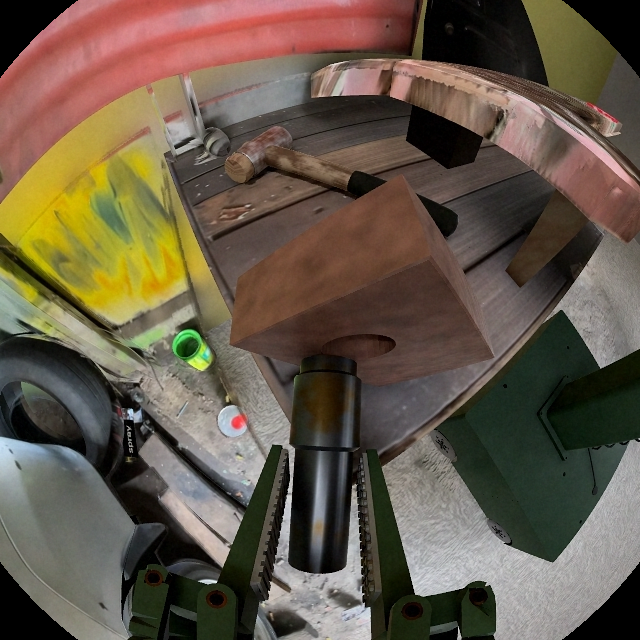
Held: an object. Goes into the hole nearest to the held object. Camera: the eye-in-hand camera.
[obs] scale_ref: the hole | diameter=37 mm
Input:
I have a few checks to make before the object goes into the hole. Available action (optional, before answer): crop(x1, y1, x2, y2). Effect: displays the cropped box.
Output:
crop(170, 230, 520, 580)
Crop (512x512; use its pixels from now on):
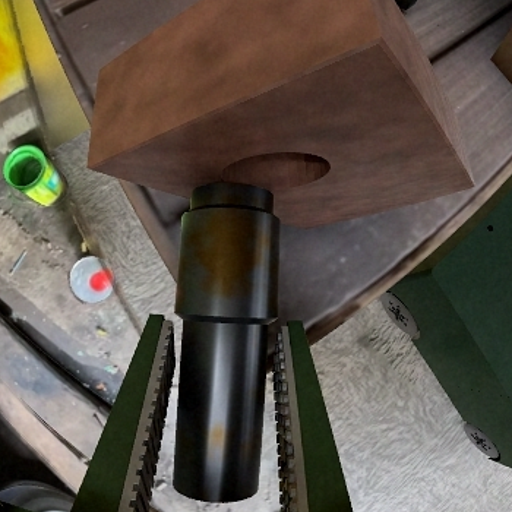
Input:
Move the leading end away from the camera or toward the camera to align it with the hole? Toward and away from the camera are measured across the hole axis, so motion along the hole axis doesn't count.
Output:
Toward
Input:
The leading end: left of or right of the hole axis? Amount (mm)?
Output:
15 mm left
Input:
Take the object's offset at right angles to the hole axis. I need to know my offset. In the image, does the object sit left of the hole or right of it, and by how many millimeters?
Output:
Left of it, 15 mm
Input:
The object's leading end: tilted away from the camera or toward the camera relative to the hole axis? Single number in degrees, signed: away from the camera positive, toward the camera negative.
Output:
0.8
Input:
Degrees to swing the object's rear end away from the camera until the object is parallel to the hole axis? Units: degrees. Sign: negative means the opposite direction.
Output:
0.8
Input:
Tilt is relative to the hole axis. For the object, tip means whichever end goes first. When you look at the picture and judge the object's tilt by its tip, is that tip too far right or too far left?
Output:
The tip is too far right.
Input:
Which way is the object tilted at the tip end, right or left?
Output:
Right
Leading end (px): (232, 190)
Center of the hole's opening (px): (275, 173)
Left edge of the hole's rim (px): (220, 177)
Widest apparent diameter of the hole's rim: 110 px
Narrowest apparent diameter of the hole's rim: 37 px
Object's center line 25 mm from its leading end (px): (229, 260)
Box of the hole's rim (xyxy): [220, 152, 330, 190]
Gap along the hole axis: 3 mm
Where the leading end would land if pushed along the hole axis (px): (232, 183)
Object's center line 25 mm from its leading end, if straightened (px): (235, 260)
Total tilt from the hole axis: 4.7°
